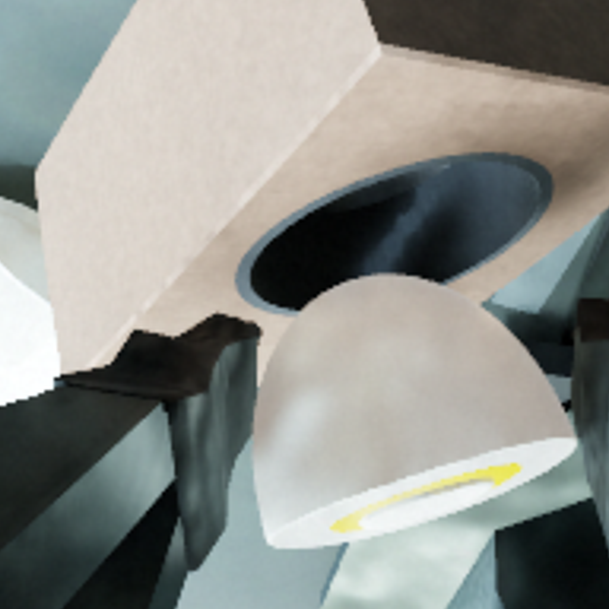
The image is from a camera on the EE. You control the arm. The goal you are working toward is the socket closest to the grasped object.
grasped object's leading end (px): [354, 288]
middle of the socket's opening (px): [398, 245]
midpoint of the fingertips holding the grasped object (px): [417, 337]
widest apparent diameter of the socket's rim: 303 px
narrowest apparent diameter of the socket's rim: 117 px
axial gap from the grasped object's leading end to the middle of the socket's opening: 3.6 mm
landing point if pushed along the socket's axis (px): [346, 263]
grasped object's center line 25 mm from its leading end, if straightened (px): [413, 472]
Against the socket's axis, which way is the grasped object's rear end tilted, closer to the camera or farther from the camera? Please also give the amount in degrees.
closer, 2°
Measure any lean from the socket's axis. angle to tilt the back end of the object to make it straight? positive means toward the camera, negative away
-2°
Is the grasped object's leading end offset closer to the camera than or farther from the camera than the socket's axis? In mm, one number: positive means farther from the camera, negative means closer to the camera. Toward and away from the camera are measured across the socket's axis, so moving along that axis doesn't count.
0.3
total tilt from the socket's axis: 2°
